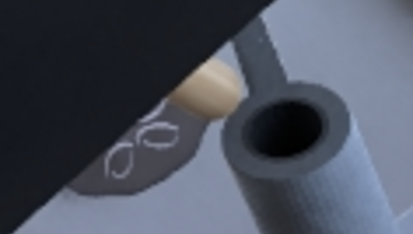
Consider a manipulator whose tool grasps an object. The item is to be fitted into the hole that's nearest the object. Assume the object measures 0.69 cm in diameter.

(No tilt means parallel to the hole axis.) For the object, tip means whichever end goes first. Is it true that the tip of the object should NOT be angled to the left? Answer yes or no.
no

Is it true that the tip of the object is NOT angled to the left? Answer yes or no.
yes

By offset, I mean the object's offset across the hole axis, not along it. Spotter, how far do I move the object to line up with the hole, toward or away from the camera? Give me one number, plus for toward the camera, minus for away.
+4 mm

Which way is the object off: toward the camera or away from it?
Away from the camera, 4 mm.

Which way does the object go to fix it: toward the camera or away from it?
Toward the camera, 4 mm.

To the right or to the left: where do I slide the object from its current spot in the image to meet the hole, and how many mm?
To the right, 5 mm

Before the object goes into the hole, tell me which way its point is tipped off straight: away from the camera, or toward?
Away

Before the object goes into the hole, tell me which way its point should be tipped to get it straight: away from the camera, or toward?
Toward
